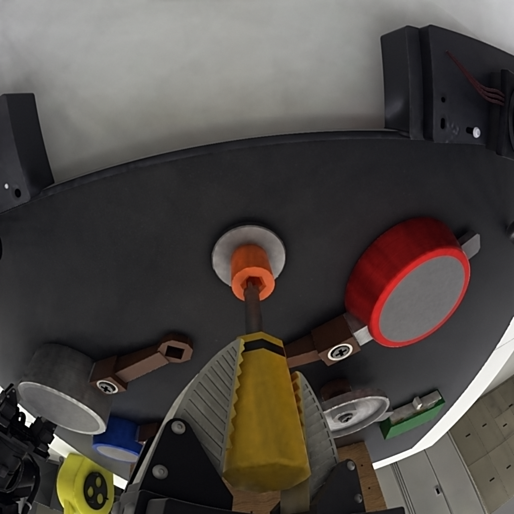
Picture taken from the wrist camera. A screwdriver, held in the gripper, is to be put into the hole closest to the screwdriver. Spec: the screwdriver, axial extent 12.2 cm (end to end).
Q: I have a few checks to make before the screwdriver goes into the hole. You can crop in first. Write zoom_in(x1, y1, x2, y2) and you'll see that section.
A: zoom_in(200, 240, 300, 340)
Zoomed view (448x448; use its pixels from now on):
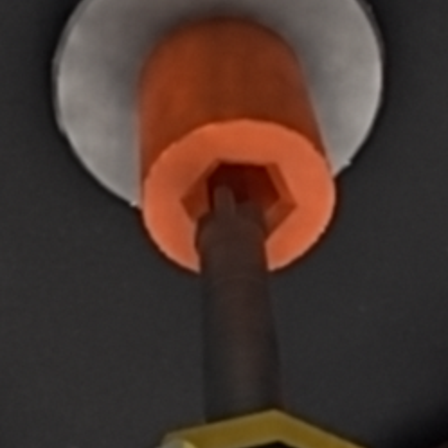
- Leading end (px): (229, 212)
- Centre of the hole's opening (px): (238, 203)
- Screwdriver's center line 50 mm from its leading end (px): (245, 422)
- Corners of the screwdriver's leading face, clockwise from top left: (220, 179), (265, 203), (238, 243), (193, 220)
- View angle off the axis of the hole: 37°
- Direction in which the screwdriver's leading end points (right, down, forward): [-0.05, -0.34, 0.94]
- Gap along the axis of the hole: 1.9 mm
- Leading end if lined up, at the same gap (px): (240, 211)
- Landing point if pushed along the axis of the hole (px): (228, 204)
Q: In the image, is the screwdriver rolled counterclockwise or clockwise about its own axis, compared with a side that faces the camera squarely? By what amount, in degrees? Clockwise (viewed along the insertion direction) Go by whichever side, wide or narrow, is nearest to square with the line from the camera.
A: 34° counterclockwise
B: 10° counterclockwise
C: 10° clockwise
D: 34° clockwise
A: D
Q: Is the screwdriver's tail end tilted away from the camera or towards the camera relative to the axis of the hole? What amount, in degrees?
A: Towards, 10°
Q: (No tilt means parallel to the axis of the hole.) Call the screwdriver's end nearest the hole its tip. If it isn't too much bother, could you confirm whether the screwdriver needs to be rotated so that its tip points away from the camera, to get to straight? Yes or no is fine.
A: No
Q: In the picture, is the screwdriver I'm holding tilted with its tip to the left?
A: No
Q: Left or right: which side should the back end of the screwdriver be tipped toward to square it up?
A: Right
